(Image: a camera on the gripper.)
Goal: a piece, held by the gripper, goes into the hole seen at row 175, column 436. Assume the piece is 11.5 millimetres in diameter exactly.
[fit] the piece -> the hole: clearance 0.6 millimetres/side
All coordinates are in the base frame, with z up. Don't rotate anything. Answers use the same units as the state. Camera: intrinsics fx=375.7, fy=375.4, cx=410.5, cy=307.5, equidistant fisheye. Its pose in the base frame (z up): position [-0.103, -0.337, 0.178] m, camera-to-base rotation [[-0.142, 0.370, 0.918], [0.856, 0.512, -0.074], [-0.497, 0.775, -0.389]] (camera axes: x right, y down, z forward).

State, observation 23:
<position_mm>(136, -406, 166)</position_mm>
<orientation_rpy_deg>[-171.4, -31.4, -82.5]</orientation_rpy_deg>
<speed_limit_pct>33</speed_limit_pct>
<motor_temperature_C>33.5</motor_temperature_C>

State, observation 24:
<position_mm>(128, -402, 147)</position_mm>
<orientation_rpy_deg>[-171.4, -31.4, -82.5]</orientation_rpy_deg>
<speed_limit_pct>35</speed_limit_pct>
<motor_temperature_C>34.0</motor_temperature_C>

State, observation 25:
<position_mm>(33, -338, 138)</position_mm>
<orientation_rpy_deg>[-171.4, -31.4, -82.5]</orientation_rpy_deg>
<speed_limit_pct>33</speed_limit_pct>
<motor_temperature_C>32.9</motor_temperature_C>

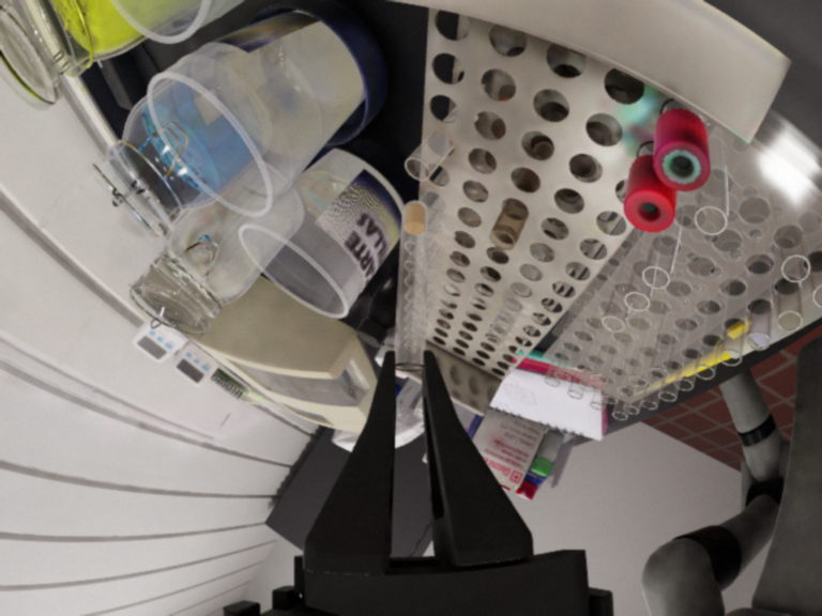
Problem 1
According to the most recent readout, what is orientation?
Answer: [-171.4, -31.4, -82.5]

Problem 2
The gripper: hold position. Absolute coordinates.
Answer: (33, -338, 138)

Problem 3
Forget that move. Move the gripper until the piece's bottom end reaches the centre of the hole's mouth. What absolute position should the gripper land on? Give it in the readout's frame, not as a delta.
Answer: (26, -337, 123)
